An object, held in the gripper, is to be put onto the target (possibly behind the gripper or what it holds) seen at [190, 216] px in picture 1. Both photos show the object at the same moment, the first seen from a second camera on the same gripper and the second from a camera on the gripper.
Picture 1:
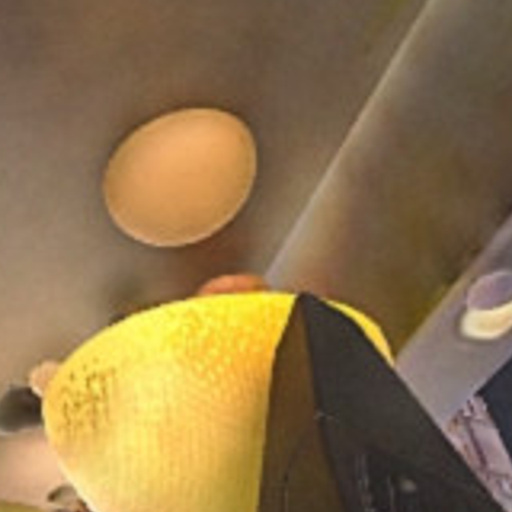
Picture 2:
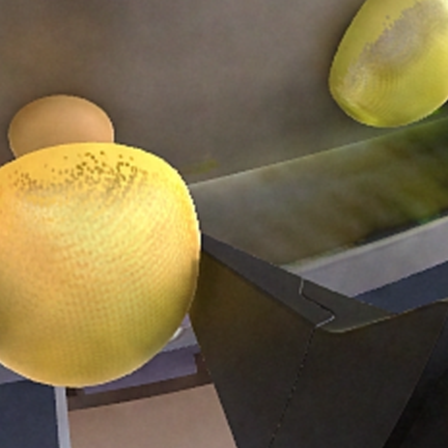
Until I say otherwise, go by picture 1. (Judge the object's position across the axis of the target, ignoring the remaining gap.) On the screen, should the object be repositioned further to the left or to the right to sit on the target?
It should be repositioned further to the right.

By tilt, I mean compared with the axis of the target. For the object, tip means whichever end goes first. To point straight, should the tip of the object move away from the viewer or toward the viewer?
away

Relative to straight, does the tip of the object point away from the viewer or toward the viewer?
toward

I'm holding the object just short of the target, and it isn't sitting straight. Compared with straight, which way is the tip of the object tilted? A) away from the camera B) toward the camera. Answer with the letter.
B

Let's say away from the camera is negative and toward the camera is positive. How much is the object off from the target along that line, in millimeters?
+1.3 mm

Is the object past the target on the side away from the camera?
No
